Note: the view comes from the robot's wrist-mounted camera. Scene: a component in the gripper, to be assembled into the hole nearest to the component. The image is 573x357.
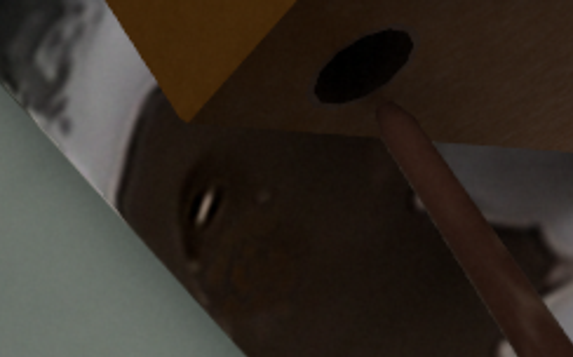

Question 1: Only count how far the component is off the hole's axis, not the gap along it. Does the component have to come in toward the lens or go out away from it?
in
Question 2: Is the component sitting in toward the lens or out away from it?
out
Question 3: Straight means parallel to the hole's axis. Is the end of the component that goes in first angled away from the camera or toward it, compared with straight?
toward
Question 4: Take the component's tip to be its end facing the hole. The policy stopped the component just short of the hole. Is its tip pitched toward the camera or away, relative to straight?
Its tip is pitched toward the camera.
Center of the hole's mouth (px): [364, 67]
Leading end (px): [383, 106]
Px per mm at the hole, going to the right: 13.3
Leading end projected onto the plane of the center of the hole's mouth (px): [378, 99]
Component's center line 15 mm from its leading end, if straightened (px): [485, 259]
